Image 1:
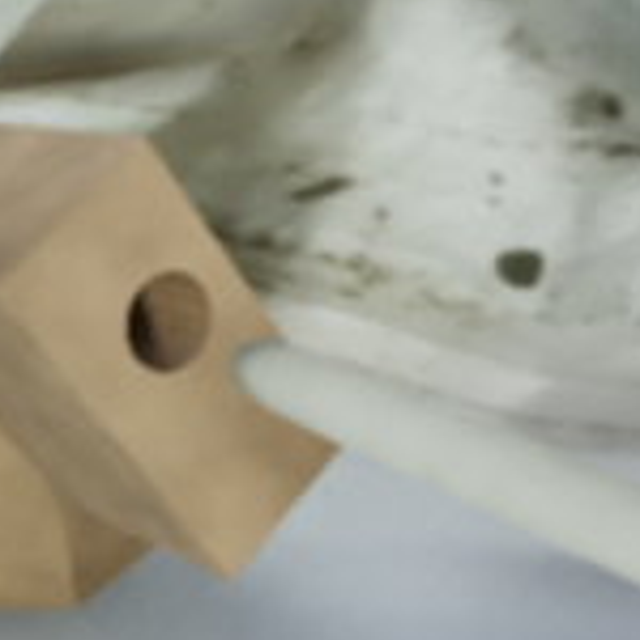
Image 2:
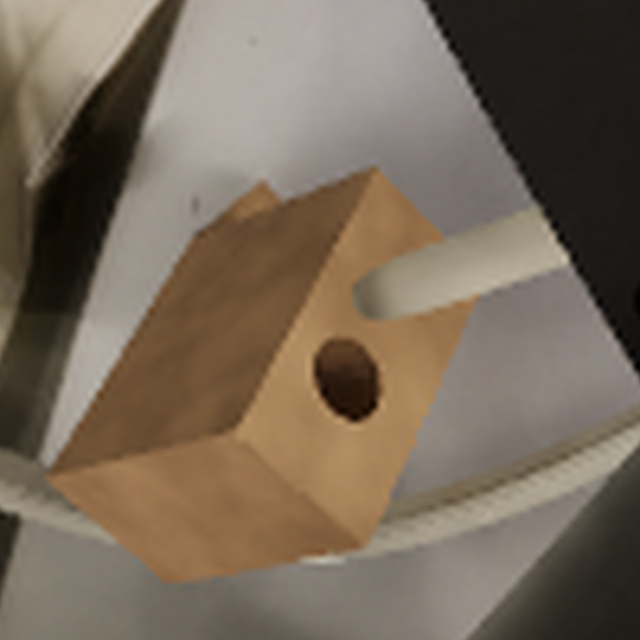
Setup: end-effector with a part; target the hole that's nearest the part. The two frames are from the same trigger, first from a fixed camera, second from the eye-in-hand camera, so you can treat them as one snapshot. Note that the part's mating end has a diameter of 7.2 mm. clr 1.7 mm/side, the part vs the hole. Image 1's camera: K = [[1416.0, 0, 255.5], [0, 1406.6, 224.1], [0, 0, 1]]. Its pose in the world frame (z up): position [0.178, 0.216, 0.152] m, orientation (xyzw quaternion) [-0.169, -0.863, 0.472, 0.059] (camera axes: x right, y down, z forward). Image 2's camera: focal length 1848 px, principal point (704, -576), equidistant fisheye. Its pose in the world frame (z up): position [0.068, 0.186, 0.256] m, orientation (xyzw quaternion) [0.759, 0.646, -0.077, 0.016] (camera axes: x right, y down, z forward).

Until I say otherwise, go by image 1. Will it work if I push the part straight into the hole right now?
Not yet. Tilt the part's back end 5 deg toward the top of the picture, pivoting on its leading end. Move the part 1.7 mm toward the top of the picture and 9.7 mm to the near side. Then guide it straight in.
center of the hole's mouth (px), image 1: (169, 322)
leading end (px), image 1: (242, 360)
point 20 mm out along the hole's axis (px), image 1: (294, 356)
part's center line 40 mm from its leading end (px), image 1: (533, 486)
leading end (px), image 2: (359, 301)
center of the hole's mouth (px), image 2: (347, 378)
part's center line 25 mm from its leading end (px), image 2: (524, 245)
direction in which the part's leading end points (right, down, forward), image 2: [-0.82, 0.49, 0.31]
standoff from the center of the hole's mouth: 0.9 mm
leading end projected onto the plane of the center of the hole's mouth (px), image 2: (354, 303)
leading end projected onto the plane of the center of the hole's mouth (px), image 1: (237, 358)
